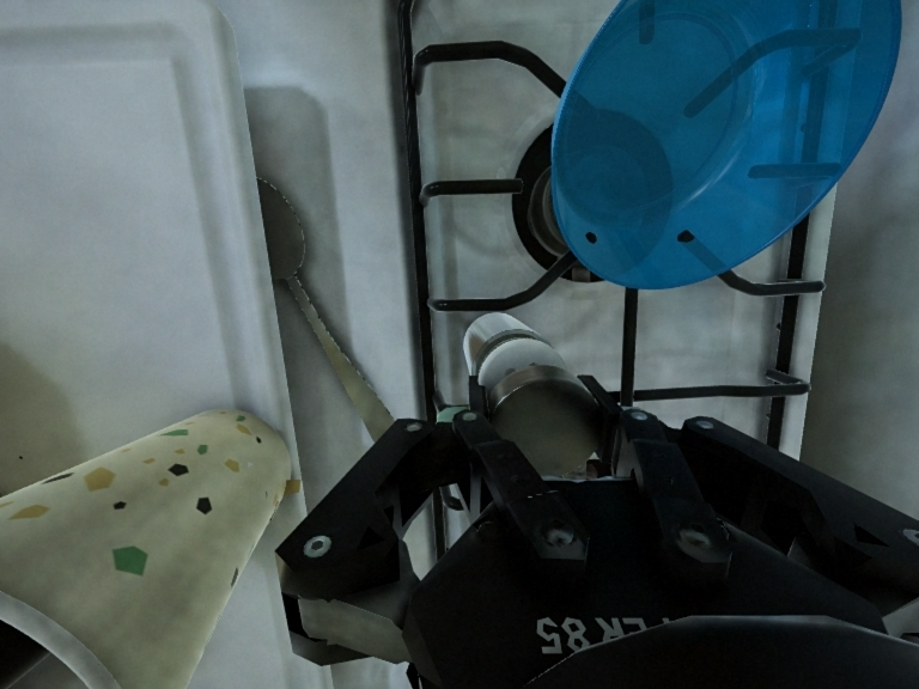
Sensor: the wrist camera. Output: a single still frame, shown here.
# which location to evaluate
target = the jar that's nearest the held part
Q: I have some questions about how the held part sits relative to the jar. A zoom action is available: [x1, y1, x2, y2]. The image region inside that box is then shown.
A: [420, 300, 640, 520]
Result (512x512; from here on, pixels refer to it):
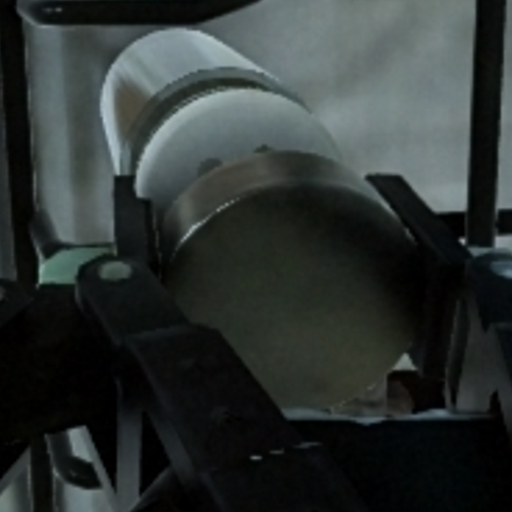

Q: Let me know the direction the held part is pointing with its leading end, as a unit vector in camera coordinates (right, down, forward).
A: [-0.01, -0.32, 0.95]

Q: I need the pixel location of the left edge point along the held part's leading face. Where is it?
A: (150, 263)

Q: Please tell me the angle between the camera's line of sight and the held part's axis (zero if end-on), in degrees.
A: 32°

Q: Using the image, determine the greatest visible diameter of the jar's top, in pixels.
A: 217 px

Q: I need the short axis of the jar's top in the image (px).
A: 202 px

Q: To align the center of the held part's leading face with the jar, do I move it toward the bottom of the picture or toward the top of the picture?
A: Up

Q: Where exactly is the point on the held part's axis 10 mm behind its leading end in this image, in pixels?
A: (286, 293)

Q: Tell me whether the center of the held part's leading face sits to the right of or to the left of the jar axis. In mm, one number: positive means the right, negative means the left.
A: +4

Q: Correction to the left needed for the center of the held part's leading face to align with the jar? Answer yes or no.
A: Yes

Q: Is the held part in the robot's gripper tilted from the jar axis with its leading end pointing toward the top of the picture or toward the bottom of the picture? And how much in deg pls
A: Up, 7°

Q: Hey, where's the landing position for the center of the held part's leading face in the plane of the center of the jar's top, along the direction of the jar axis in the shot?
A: (264, 250)

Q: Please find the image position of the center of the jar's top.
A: (245, 200)

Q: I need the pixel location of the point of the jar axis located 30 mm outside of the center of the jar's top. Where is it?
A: (288, 263)

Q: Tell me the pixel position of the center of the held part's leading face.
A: (273, 263)
